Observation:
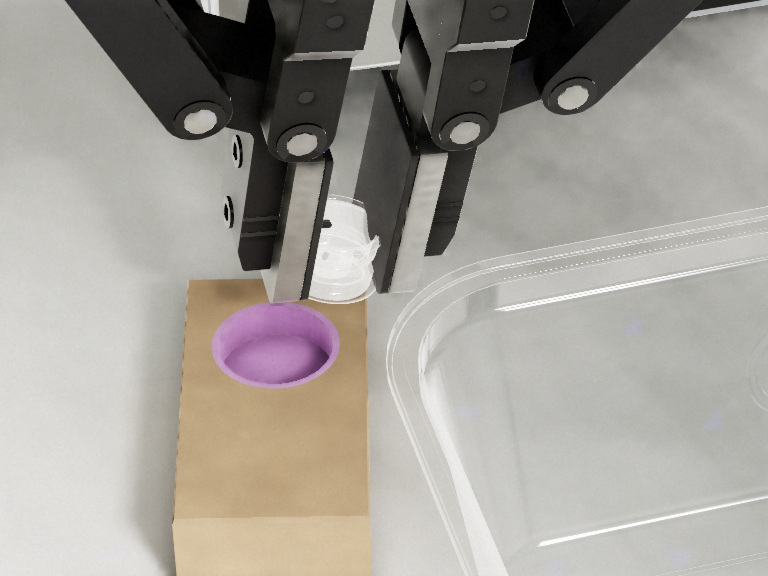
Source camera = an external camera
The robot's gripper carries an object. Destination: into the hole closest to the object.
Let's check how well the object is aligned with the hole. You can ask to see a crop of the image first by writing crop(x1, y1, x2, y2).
crop(90, 40, 520, 470)
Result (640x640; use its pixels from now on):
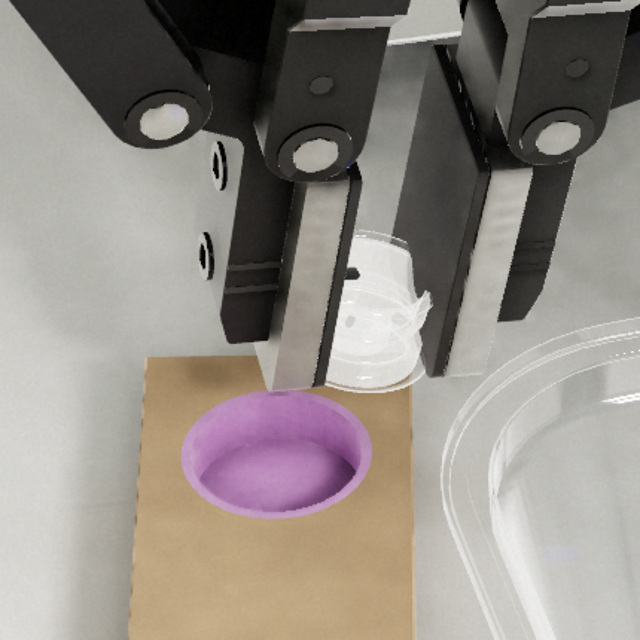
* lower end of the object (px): (352, 351)
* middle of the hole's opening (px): (276, 453)
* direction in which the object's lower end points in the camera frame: [-0.18, 0.81, 0.56]
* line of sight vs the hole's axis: 48°
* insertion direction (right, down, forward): [0.01, 0.75, 0.66]
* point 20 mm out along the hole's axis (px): (270, 331)
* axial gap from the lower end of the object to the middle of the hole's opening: 16 mm
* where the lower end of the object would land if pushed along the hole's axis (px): (355, 446)
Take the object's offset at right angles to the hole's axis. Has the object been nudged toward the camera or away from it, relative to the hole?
Away from it
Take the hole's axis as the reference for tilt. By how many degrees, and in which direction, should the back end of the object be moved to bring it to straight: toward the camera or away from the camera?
6°, toward the camera
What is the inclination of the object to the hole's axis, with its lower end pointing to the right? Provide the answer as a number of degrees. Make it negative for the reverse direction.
-11
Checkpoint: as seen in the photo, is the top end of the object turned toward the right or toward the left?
right
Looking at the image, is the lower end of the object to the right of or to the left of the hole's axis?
right
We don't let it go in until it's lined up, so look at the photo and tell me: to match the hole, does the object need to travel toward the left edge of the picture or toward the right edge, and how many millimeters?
Toward the left edge, 10 mm
